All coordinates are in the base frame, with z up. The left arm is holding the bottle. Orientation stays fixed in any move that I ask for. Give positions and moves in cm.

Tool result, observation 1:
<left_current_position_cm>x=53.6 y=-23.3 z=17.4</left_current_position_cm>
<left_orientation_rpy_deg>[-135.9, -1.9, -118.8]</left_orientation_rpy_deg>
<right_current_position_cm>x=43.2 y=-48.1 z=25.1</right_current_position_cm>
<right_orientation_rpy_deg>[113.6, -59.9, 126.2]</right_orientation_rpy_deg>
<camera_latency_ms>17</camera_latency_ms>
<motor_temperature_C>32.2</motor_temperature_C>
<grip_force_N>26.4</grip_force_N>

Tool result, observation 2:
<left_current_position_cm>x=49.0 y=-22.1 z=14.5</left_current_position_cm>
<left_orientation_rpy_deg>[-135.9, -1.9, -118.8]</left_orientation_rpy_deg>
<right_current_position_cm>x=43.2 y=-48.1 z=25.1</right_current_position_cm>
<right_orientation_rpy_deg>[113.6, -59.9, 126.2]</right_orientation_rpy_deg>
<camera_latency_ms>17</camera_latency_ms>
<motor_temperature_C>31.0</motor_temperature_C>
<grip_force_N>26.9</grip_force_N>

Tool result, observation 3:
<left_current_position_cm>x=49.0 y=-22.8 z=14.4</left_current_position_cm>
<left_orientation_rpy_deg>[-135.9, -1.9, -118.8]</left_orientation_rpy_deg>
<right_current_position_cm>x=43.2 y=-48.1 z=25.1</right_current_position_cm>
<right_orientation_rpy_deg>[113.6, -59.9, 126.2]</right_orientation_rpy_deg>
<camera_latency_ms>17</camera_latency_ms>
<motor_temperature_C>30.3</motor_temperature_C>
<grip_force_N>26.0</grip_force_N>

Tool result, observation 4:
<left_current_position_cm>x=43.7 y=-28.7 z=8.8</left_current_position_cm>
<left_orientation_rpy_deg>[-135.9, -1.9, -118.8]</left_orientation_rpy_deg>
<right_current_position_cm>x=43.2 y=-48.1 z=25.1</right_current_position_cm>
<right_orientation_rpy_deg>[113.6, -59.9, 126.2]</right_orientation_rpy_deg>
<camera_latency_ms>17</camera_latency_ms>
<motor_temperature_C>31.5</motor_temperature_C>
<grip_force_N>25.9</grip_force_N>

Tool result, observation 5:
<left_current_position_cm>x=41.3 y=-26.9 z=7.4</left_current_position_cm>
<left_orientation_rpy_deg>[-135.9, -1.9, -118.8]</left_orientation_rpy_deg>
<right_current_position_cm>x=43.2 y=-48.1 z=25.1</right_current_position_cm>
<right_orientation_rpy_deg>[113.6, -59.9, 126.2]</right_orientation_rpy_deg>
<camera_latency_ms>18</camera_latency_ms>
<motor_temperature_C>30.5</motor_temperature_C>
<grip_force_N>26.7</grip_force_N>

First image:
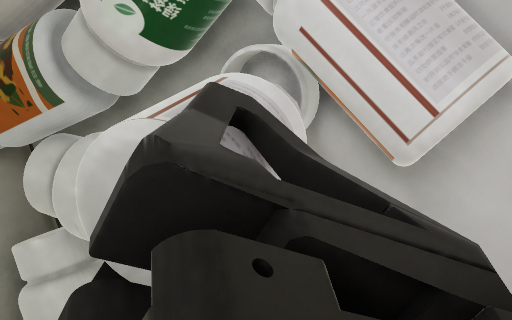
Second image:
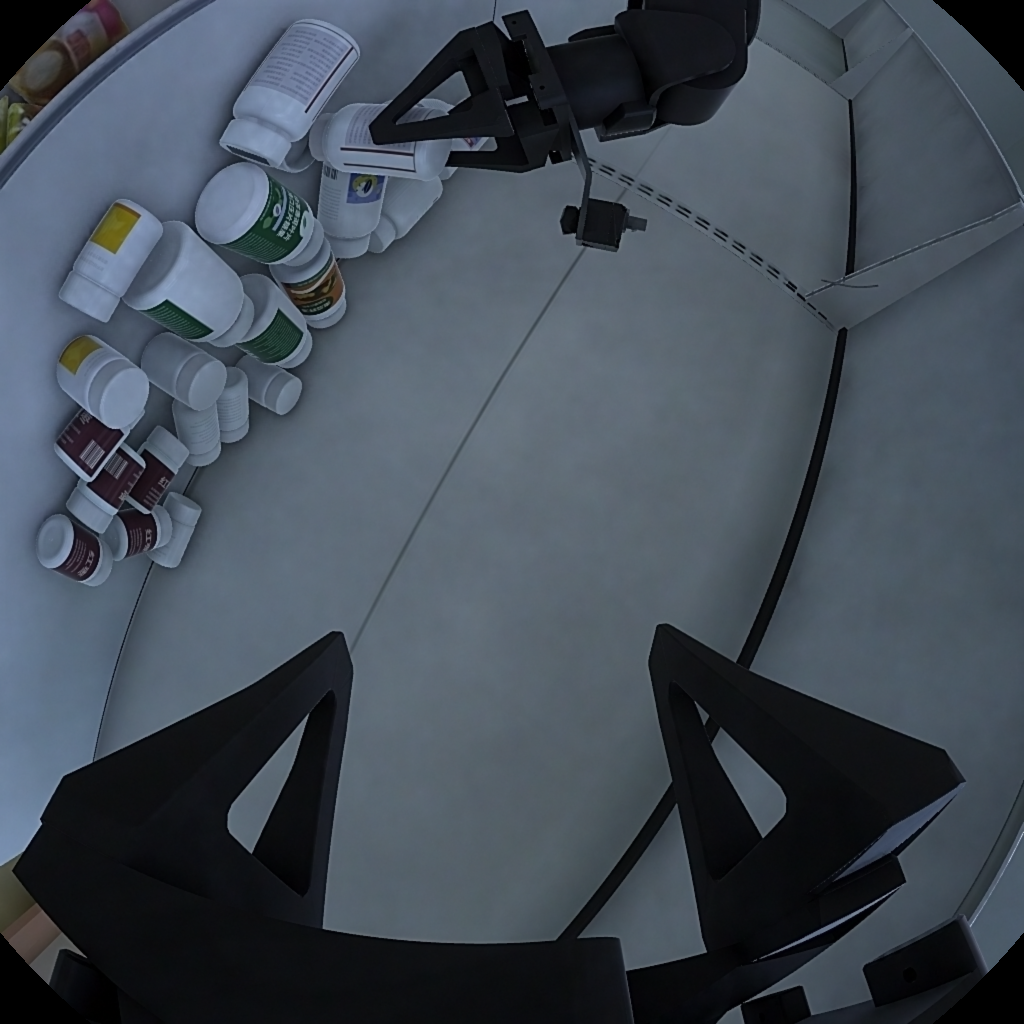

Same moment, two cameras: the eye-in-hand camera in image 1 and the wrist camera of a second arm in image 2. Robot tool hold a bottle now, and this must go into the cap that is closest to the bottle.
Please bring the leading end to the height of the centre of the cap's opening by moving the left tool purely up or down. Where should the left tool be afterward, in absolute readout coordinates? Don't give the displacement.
x=41.3 y=-26.9 z=6.5
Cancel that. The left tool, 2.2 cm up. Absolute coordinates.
x=41.3 y=-26.9 z=9.6
